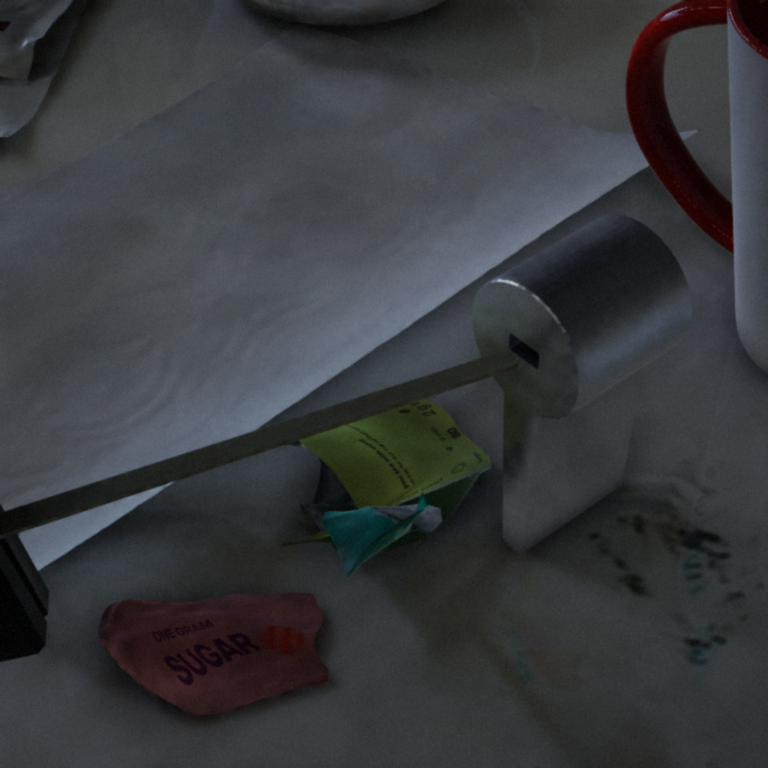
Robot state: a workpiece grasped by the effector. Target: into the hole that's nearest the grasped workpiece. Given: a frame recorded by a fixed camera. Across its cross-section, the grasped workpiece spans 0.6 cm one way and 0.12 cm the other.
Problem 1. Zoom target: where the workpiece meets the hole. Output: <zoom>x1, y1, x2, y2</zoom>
<zoom>420, 320, 560, 460</zoom>
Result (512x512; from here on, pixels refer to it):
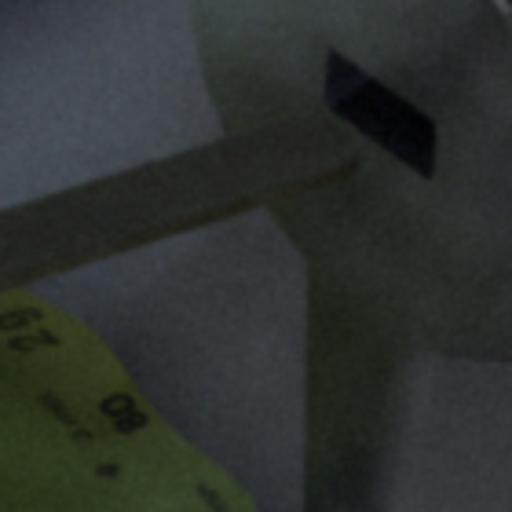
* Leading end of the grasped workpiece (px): [341, 139]
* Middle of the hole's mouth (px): [379, 113]
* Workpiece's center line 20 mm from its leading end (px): [100, 218]
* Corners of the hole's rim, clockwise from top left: [327, 45], [436, 123], [432, 182], [324, 104]
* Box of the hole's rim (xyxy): [324, 45, 436, 182]
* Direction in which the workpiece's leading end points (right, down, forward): [0.80, -0.26, 0.54]
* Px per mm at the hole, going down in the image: 15.6
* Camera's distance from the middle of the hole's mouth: 43.0 cm
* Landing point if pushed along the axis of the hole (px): [359, 128]
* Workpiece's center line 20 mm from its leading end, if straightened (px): [113, 279]
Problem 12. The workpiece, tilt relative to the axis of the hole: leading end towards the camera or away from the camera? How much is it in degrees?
Away, 5.3°
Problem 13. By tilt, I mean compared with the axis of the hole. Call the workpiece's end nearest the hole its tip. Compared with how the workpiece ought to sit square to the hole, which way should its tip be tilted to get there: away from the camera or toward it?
Toward it
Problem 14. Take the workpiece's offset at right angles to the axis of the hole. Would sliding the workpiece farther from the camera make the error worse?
Yes
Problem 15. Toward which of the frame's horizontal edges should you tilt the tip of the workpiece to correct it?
Toward the top edge
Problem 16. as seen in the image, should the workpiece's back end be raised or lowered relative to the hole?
it should be lowered.
